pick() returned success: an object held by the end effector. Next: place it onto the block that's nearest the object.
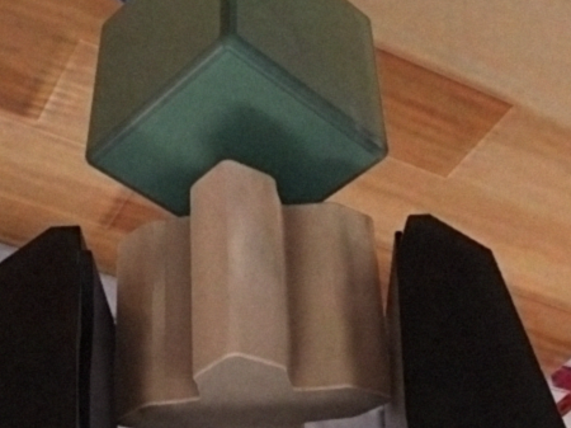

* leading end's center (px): (245,230)
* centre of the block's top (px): (237,161)
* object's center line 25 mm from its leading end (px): (253,412)
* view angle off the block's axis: 45°
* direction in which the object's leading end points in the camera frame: [-0.05, -0.86, 0.52]
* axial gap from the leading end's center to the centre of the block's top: 7.4 mm
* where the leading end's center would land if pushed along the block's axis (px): (244,188)
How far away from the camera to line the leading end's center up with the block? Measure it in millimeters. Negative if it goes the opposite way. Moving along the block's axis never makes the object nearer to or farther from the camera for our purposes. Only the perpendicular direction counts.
-5.1
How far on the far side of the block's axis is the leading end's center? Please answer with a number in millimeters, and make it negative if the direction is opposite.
5.1
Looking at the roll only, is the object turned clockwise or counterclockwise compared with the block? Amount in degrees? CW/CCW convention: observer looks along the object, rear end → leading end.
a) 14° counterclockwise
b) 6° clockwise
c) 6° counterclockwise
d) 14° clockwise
c
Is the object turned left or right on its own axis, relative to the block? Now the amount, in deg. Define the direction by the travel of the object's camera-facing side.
left, 6°
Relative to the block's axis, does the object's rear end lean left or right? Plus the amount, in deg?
right, 1°
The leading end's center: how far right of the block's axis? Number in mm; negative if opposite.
0.9
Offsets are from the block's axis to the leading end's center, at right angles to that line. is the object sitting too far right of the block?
yes
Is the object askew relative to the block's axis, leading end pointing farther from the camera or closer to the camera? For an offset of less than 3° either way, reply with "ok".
closer
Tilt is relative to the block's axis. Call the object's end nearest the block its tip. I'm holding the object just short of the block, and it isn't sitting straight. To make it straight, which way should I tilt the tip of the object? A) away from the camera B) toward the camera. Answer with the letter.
A
